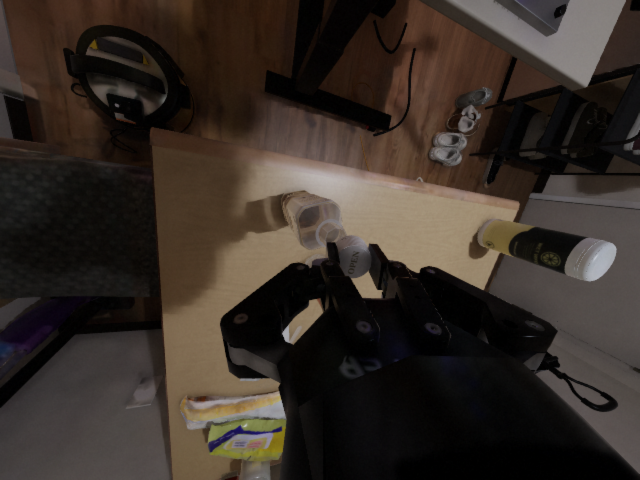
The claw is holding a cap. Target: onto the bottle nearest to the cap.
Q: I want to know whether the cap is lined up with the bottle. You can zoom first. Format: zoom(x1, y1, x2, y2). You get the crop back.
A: zoom(290, 190, 390, 290)
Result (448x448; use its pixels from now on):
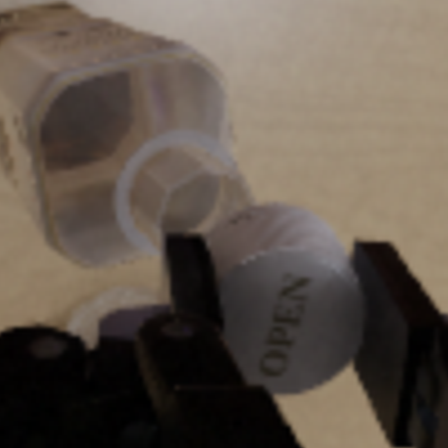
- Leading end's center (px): [268, 276]
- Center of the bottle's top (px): [208, 219]
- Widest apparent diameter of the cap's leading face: 158 px
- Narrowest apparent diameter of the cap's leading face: 141 px
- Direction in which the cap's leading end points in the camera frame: [0.00, -0.35, 0.94]
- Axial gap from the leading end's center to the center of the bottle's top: 29.4 mm
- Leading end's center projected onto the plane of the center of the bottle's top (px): [213, 230]

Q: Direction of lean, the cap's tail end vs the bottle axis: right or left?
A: Left

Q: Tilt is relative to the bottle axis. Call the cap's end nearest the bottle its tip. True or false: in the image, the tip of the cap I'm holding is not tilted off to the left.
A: True

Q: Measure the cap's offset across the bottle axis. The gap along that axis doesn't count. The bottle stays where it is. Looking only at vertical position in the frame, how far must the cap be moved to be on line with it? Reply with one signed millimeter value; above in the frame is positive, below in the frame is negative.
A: +2.6 mm

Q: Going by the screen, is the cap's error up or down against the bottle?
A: The error is down on the screen.
